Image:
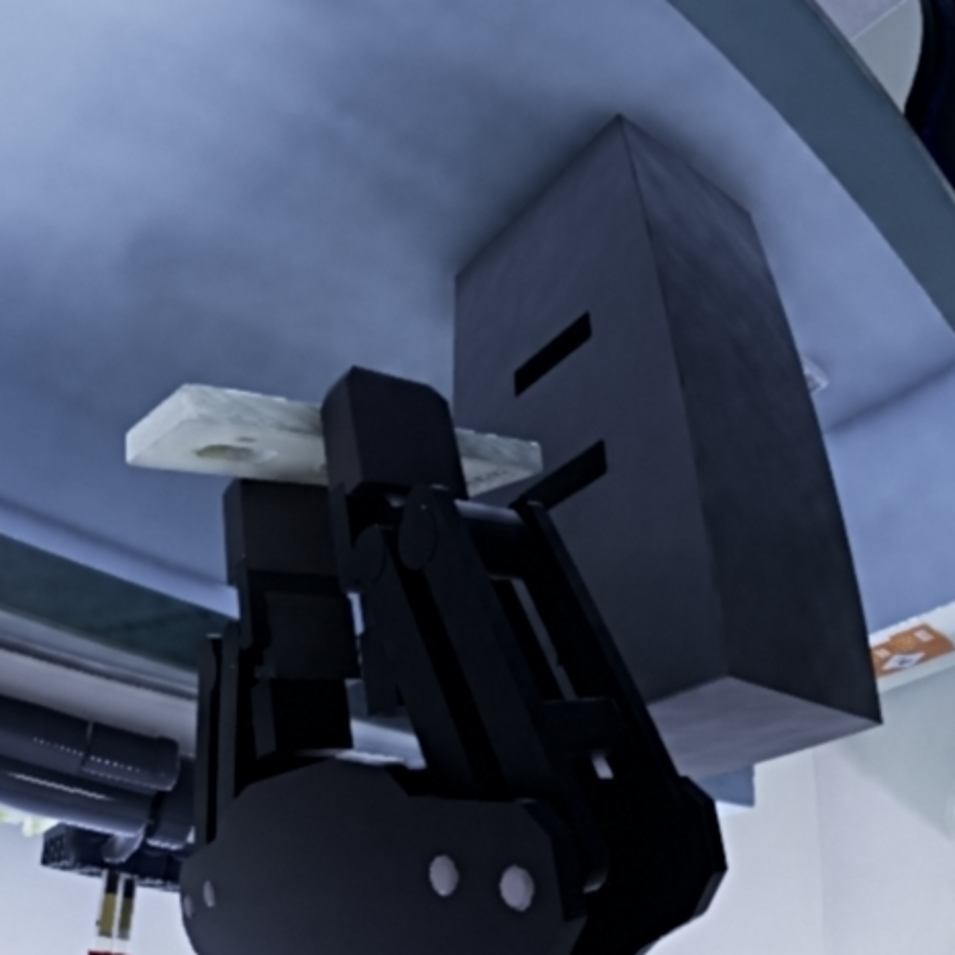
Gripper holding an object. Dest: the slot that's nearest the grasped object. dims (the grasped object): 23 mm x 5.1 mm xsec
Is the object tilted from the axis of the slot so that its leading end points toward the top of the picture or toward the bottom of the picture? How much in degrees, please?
10.5 degrees up
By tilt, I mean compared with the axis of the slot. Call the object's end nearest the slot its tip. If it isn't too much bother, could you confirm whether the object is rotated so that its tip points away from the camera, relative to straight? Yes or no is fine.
Yes
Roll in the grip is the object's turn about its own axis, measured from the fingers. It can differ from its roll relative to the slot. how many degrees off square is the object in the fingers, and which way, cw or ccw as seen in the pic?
11.4° cw
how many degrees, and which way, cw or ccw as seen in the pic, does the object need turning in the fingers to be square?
11.4° ccw
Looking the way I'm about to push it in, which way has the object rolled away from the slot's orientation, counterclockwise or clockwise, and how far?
Clockwise, 10.8°.
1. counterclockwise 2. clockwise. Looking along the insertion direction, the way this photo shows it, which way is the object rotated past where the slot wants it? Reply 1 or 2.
2
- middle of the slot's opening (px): (560, 485)
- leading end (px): (500, 473)
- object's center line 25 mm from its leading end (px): (395, 458)
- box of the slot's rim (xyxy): [517, 437, 607, 529]
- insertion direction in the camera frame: [0.85, 0.32, 0.41]
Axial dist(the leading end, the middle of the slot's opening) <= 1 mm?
no
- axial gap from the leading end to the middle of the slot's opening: 14 mm
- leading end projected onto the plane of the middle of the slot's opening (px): (557, 498)
